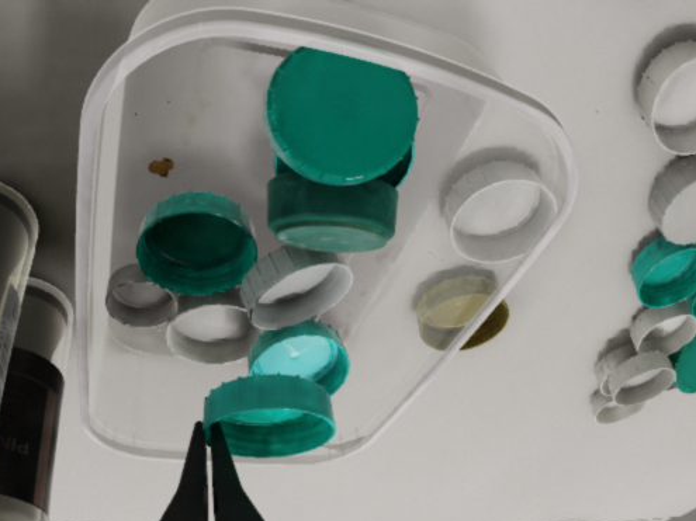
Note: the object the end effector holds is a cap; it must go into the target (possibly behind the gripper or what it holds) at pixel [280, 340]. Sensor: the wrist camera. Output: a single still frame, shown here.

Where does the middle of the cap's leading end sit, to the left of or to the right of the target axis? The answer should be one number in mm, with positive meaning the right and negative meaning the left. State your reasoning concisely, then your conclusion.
Leading end at (267, 400), target at (280, 340)
Gap along the axis ≈ 10.9 mm
Pushed straight in, it lands at (265, 371)
Its miss has a component of 17.4 px to the left
Scale that way ≈ 3.23 px/mm
Offset = 17.4 / 3.23 = 5.4 mm
Final answer: -5.4

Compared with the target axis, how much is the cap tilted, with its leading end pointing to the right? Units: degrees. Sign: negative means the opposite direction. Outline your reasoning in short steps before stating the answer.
Leading end at (267, 400)
10 mm back along its center line: (268, 430)
If it were straight, that would be at (269, 429)
The difference has a component of 0.7 px to the left
At about 3.29 px/mm, that's 0.7 / 3.29 = 0.2 mm
Its rear end leans asin(0.2 / 10) = 1° that way, so its leading end points to the right
Final answer: 1

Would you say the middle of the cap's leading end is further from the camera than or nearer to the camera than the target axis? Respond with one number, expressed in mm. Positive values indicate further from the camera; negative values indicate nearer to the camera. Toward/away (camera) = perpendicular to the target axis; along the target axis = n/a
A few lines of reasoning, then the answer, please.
Leading end at (267, 400), target at (280, 340)
Gap along the axis ≈ 10.9 mm
Pushed straight in, it lands at (265, 371)
Its miss has a component of 29.7 px further from the camera
Scale that way ≈ 1.82 px/mm
Offset = 29.7 / 1.82 = 16.3 mm
Final answer: 16.3

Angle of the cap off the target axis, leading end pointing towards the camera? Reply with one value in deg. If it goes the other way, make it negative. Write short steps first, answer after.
If it were straight, the cap would be seen about 60° from end-on
It's seen about 65° from end-on
Its rear end leans 65 - 60 = 5° further from the camera, so its leading end points nearer to the camera
Final answer: 5
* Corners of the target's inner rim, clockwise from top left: (99, 14), (611, 152), (344, 467), (90, 453)
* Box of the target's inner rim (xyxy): [90, 14, 611, 467]
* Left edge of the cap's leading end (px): (204, 404)
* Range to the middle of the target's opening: 16.7 cm
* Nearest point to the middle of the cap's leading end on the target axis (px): (282, 370)
